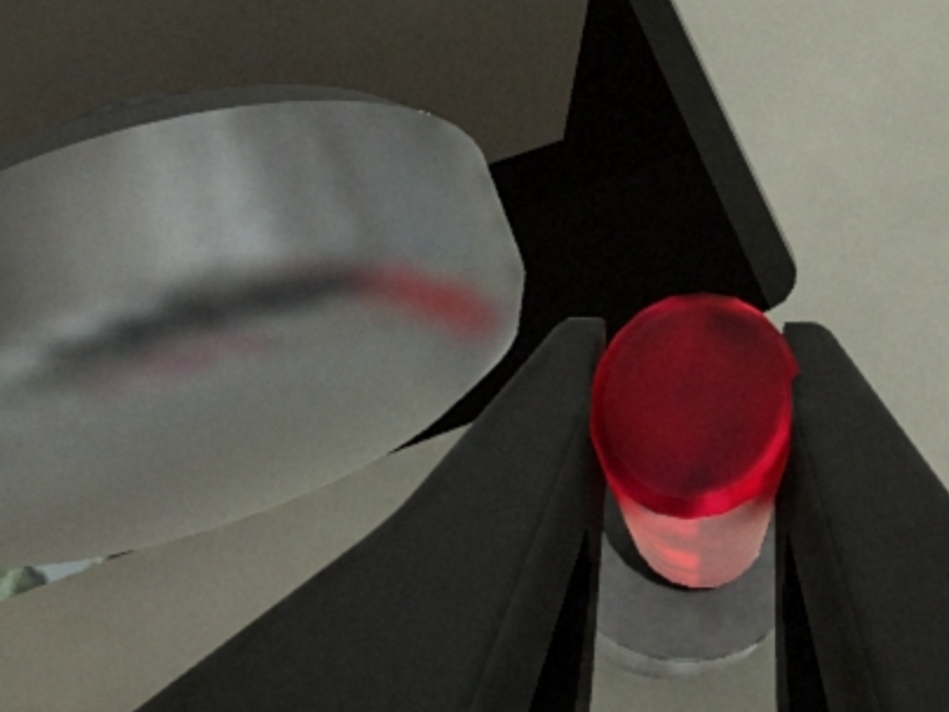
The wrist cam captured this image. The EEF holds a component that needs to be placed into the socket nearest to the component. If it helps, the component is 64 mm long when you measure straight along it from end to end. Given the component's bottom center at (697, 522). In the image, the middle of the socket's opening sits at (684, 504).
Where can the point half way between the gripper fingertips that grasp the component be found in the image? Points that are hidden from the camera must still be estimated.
(692, 386)
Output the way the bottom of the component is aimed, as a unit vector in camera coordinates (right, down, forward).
[0.07, 0.41, 0.91]
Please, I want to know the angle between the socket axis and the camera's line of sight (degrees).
11°
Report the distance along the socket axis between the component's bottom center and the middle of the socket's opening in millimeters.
Hard to tell from nearly end-on: about 0 to 18 mm. A side view would settle it.
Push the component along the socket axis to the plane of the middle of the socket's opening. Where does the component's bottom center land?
(691, 534)
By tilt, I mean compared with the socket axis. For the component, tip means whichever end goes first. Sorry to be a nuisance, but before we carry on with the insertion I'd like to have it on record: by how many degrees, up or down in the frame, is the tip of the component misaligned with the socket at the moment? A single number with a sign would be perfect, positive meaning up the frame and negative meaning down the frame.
+3°
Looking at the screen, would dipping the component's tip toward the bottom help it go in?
Yes
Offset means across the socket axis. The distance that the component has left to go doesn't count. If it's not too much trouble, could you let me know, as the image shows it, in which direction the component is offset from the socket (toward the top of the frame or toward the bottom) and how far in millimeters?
Toward the bottom of the frame, 3.0 mm
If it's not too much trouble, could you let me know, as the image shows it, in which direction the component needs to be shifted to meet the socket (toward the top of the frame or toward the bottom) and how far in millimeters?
Toward the top of the frame, 3.0 mm
